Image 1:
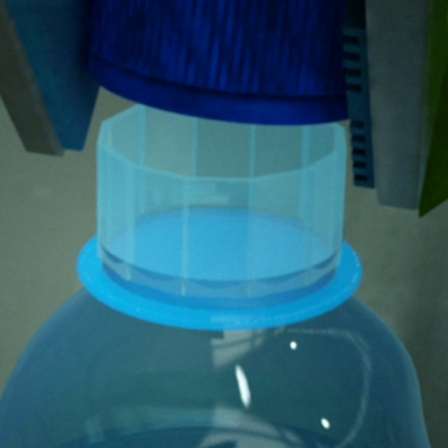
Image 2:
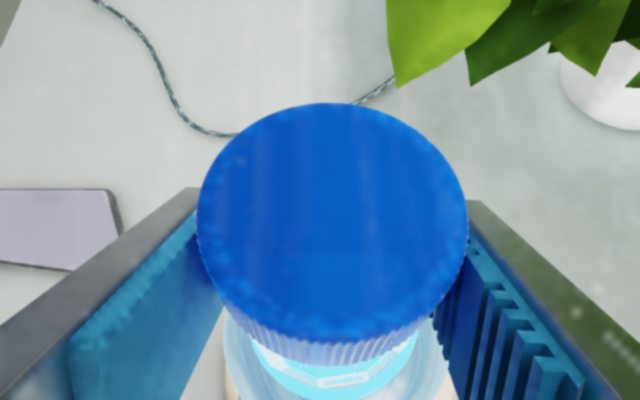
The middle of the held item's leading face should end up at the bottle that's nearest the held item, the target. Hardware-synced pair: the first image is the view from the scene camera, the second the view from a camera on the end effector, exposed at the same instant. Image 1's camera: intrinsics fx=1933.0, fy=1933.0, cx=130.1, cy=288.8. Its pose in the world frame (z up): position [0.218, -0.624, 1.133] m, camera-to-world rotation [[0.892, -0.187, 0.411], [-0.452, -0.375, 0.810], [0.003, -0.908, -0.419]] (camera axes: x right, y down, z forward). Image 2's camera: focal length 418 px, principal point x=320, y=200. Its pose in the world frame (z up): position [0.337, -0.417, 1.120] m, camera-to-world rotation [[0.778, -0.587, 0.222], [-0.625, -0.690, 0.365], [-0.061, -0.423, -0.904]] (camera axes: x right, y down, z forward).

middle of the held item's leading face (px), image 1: x=229, y=87
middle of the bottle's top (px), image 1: x=221, y=135
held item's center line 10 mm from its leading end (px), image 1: x=238, y=18
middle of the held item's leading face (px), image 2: x=328, y=254
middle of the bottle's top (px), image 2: x=328, y=287
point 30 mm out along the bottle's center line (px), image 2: x=318, y=233
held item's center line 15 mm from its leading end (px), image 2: x=331, y=216
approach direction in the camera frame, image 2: [0.06, 0.42, 0.90]
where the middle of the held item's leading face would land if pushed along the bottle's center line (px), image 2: x=329, y=262
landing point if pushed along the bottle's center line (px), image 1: x=228, y=124
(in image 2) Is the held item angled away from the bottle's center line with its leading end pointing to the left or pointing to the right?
left
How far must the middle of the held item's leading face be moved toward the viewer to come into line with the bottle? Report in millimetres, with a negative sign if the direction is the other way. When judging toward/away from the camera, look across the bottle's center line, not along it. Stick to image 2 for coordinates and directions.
+5
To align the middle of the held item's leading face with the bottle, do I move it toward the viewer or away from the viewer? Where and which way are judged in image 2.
toward
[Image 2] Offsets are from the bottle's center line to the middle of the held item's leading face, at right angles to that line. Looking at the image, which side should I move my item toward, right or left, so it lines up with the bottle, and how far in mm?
Left, 1 mm
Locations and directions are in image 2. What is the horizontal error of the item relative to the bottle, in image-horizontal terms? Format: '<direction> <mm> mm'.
right 1 mm
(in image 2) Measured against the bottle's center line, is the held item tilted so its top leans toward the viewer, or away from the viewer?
away
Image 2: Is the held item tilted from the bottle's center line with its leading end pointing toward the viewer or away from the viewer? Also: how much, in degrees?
toward, 5°
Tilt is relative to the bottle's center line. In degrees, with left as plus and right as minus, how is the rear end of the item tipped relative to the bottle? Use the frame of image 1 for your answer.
-5°
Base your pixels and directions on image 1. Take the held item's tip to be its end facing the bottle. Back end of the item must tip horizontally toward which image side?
Left
